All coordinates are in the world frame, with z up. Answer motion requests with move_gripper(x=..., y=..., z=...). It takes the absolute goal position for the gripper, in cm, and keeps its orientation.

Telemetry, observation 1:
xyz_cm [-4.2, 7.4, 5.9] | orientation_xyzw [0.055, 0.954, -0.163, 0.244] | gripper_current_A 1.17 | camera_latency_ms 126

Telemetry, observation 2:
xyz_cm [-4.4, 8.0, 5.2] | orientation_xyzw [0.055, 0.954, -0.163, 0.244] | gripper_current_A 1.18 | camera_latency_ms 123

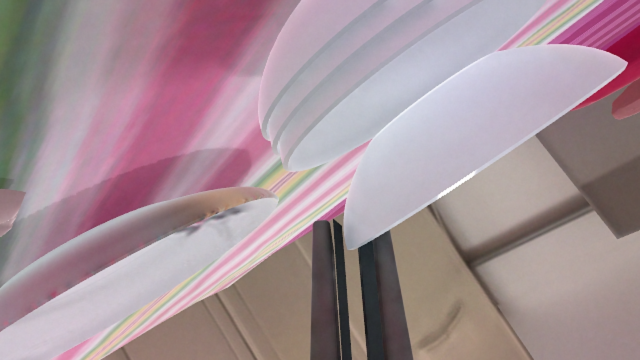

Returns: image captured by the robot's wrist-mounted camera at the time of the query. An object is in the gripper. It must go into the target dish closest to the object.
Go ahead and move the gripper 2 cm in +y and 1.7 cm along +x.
move_gripper(x=-2.7, y=10.0, z=5.2)
